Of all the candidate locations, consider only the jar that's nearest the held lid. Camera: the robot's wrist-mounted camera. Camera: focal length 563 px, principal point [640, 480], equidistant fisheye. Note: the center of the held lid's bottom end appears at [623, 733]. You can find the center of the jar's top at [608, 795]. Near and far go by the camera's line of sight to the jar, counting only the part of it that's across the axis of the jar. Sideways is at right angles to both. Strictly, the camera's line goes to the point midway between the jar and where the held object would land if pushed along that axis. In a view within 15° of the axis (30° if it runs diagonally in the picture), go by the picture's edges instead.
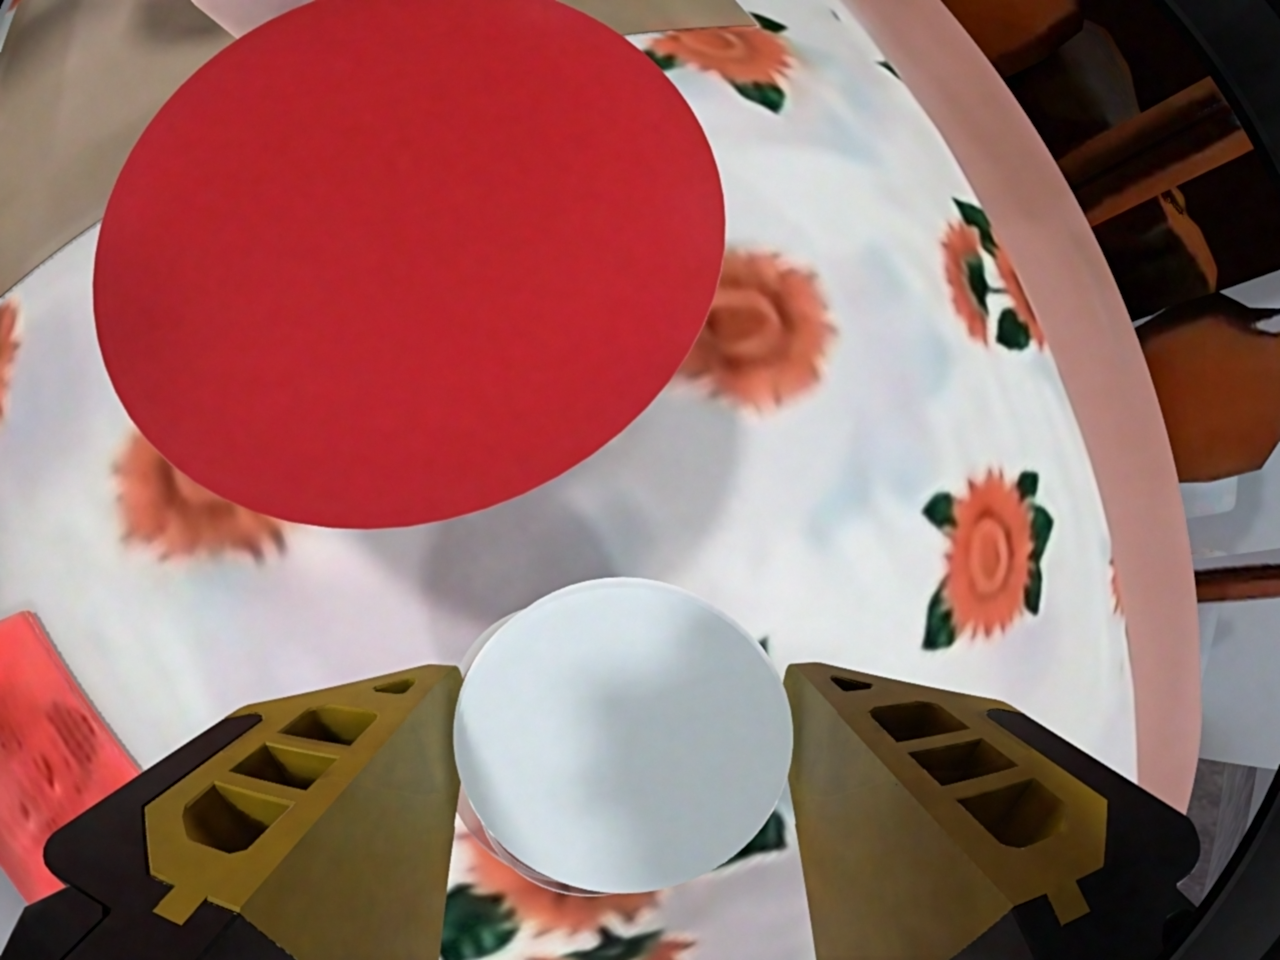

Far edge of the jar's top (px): [670, 875]
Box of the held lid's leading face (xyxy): [468, 577, 778, 866]
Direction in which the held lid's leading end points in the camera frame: [-0.03, 0.14, 0.99]
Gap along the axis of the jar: 8.0 mm
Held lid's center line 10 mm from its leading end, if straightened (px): [639, 752]
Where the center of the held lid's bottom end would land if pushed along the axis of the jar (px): [612, 720]
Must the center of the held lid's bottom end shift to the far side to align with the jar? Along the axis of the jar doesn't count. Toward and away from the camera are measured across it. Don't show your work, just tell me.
Yes
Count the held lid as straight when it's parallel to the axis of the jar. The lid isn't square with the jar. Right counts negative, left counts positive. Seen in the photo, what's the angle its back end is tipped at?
12°
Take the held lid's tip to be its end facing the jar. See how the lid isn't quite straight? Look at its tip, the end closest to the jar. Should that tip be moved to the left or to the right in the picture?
Left
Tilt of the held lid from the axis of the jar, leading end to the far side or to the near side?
Far side
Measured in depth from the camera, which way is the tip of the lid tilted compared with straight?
Away from the camera
